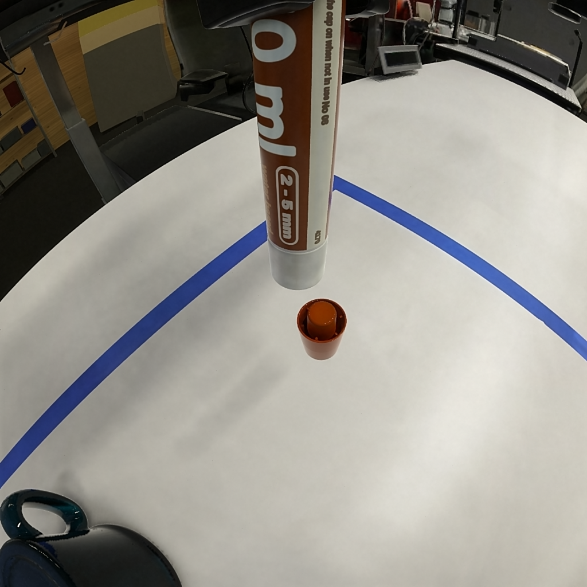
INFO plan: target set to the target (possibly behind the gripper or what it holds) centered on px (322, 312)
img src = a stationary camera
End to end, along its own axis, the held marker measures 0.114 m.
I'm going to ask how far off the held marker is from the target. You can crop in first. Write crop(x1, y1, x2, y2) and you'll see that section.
crop(180, 160, 390, 370)
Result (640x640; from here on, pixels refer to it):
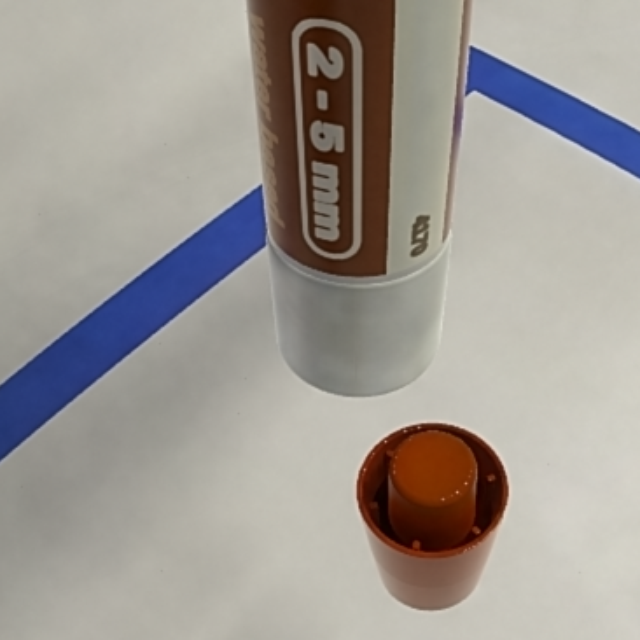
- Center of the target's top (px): (433,465)
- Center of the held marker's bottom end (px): (358,333)
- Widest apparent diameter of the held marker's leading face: 164 px
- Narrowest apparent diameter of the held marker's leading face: 124 px
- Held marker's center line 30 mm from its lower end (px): (359,98)
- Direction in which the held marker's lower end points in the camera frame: [0.01, 0.59, 0.81]
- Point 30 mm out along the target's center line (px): (436,292)
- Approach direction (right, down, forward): [0.07, 0.55, 0.83]
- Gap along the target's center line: 13.0 mm
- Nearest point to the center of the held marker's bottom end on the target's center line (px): (434,402)
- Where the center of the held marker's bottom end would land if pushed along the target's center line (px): (365,400)
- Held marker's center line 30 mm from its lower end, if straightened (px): (335,109)
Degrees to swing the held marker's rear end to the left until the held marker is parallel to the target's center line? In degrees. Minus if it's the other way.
4
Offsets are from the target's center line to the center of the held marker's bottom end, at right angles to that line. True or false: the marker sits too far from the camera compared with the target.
True
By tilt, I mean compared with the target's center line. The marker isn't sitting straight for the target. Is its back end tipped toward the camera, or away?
Away
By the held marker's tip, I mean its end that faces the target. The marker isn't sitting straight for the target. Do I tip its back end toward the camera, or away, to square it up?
Toward
